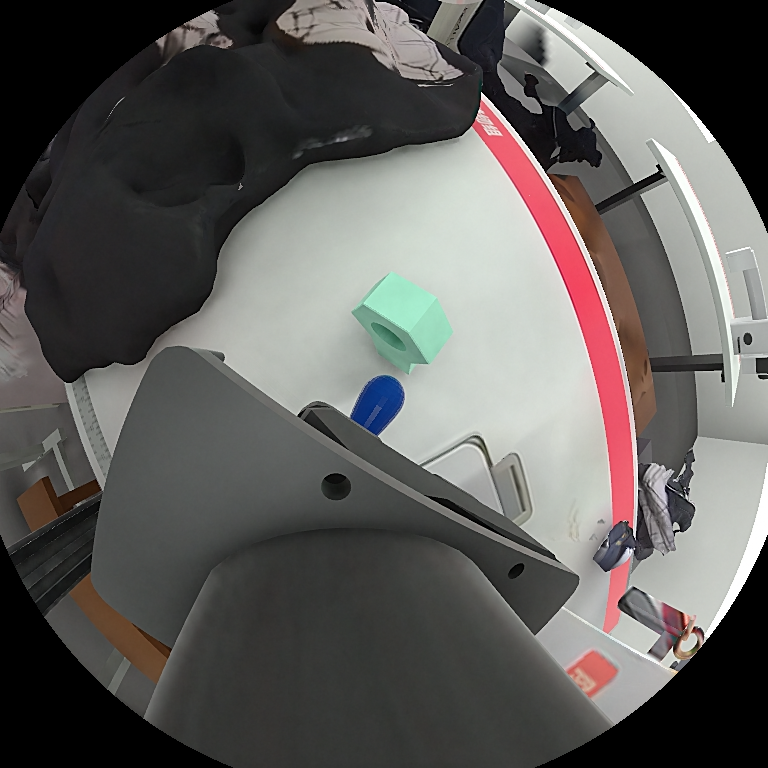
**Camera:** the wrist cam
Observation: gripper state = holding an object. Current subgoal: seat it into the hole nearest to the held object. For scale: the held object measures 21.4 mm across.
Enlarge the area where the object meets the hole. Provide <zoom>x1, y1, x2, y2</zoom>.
<zoom>300, 260, 480, 440</zoom>
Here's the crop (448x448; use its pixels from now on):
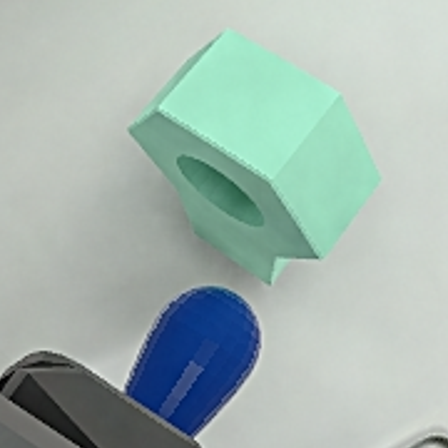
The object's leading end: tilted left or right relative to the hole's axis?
left
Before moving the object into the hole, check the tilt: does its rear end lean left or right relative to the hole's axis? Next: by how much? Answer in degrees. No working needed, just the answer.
right, 5°
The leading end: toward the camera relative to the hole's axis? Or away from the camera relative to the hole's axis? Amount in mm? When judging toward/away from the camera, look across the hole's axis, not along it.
toward, 4 mm
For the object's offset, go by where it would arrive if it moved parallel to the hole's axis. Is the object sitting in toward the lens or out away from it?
in
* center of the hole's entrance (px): (220, 191)
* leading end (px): (236, 294)
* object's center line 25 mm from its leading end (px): (166, 402)
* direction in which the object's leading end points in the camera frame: [0.54, -0.83, 0.14]
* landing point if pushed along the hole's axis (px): (282, 234)
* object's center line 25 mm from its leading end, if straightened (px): (158, 396)
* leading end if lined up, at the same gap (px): (173, 250)
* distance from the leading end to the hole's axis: 16 mm
